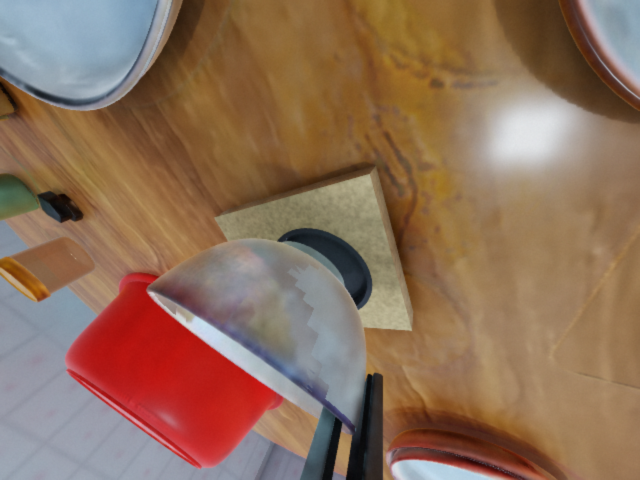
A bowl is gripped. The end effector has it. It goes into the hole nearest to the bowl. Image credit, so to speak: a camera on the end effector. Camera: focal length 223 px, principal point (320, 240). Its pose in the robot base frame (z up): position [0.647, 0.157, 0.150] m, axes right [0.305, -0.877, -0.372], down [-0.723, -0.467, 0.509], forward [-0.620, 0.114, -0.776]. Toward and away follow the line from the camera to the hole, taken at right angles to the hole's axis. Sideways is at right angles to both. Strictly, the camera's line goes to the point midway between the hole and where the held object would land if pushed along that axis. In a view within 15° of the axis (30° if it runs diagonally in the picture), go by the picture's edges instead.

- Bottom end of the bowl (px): (307, 271)
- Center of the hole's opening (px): (318, 275)
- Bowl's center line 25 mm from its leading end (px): (287, 302)
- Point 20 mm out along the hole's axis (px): (308, 292)
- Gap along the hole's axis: 26.9 mm
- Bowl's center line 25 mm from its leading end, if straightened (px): (290, 298)
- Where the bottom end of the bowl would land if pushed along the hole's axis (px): (322, 249)

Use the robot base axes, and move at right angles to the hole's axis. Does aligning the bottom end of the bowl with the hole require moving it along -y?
Yes

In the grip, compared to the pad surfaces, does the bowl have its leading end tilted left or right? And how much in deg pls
9° right

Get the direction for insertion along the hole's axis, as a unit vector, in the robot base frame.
[0.00, 0.00, -1.00]

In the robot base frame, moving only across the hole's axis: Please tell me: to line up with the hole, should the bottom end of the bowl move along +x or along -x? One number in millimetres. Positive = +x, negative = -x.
-27.3

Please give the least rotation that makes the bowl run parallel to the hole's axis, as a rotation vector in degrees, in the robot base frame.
[2, 14, 0]

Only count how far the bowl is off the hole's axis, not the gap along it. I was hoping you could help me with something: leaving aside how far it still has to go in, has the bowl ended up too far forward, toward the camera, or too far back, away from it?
forward

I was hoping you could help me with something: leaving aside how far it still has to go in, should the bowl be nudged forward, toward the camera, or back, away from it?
back

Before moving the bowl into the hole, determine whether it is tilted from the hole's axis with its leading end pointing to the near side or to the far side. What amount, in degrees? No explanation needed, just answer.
14° to the near side

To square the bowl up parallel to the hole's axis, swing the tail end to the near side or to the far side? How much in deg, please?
14° to the near side
